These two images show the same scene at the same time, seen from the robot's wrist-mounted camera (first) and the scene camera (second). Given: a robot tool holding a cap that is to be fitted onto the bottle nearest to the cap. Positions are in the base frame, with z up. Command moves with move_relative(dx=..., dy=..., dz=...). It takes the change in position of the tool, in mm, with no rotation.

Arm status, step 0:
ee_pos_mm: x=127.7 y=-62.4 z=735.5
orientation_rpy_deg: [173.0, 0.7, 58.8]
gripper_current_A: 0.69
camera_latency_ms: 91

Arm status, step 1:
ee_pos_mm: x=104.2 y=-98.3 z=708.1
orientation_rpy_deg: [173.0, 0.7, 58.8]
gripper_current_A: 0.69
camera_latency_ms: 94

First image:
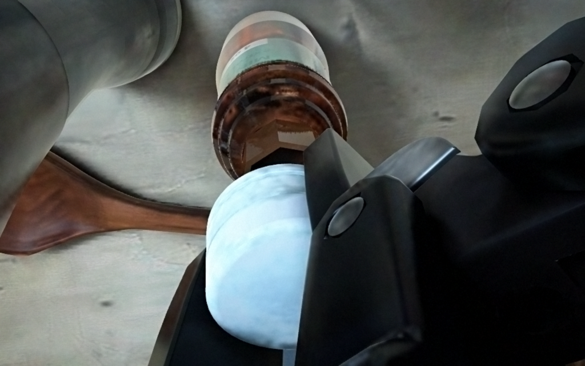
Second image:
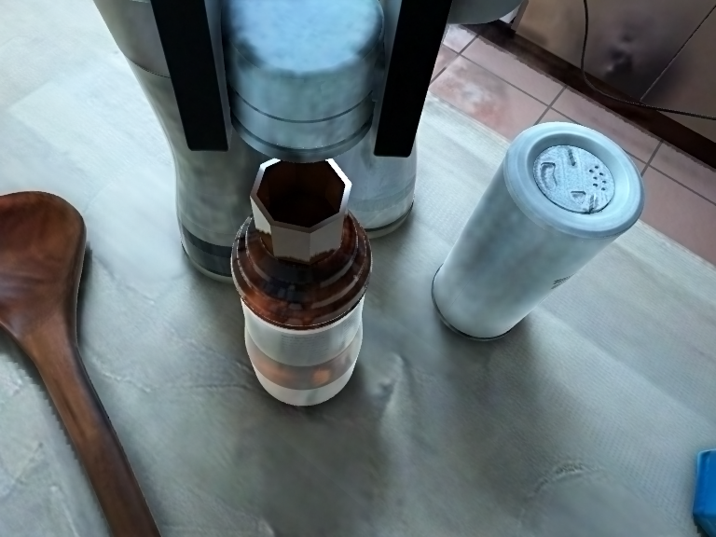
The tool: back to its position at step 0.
move_relative(dx=23.5, dy=35.9, dz=27.4)

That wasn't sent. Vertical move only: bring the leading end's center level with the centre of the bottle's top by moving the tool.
move_relative(dx=0.0, dy=0.0, dz=-24.0)

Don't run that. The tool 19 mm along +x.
move_relative(dx=19.0, dy=0.0, dz=0.0)
